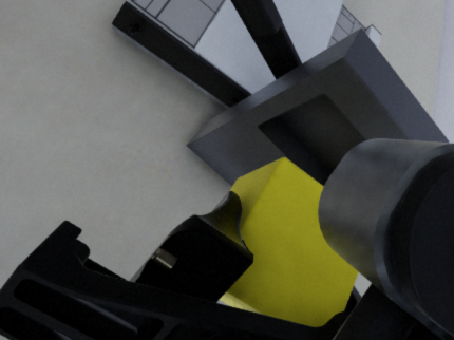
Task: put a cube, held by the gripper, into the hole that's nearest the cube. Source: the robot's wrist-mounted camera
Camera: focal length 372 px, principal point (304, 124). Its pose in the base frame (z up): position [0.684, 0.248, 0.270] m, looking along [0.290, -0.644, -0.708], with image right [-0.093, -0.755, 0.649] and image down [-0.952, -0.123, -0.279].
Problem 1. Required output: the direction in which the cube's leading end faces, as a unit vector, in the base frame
[0.82, -0.56, 0.12]
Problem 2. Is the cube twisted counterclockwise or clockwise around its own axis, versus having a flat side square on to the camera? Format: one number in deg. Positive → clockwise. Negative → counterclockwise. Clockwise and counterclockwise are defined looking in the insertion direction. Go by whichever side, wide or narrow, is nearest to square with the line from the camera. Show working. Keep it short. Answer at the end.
Across its leading end, its midline runs from (258, 167) to (342, 228)
Square to the camera, that would run from (253, 173) to (351, 224)
So it's rolled about 23° clockwise
So: 23
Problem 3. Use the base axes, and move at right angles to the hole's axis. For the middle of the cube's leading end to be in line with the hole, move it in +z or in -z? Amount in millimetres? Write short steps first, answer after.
Move right ≈ -3.6 mm, along [-0.54, -0.68, 0.50]
Move away from the camera ≈ -4.6 mm, along [-0.31, -0.39, -0.86]
z: -3.6 × 0.5 + -4.6 × -0.86 = 2.2 mm
So: +z, 2.2 mm
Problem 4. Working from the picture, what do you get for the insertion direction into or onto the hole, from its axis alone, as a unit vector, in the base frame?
[0.78, -0.62, 0.00]
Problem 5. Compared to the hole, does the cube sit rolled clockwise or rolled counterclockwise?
Counterclockwise
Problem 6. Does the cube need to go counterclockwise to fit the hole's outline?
No
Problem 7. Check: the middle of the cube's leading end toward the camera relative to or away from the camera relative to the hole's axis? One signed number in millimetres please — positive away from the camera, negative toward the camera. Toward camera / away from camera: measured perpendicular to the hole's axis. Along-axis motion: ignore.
4.6
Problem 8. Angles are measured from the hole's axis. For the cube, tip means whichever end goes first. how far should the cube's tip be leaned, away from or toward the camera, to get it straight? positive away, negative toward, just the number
+8°
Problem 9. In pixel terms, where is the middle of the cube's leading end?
(301, 198)
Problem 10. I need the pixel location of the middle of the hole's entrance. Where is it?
(321, 147)
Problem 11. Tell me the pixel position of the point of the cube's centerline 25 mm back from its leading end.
(280, 240)
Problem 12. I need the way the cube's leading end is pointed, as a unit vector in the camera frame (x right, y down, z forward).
[0.43, -0.75, 0.51]
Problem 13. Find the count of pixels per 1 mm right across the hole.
1.7
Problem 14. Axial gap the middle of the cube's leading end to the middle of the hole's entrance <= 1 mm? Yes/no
No
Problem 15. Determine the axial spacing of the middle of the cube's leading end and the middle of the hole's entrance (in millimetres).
33.9 mm
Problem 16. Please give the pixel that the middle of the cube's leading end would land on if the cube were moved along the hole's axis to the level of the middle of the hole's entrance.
(324, 154)
